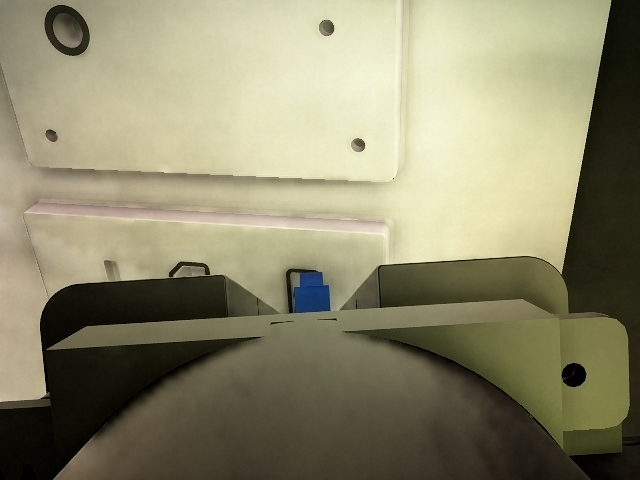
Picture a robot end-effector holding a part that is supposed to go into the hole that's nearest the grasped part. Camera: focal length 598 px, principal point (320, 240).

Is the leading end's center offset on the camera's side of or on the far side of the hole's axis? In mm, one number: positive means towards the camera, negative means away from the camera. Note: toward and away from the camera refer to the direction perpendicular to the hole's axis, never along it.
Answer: 5.6

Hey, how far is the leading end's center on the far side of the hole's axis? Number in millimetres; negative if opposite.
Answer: -5.6

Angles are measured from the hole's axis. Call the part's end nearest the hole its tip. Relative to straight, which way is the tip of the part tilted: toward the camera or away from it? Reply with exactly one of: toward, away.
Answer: away

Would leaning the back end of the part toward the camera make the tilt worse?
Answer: Yes

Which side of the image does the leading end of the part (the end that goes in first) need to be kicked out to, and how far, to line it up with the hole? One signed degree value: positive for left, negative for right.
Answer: -13°

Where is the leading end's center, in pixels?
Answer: (312, 298)

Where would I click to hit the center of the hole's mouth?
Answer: (305, 301)

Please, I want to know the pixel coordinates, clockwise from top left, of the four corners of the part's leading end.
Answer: (299, 272), (322, 271), (324, 322), (303, 323)

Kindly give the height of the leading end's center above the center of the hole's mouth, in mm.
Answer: 4.7 mm

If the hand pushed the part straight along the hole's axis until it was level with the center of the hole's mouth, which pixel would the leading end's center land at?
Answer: (315, 289)
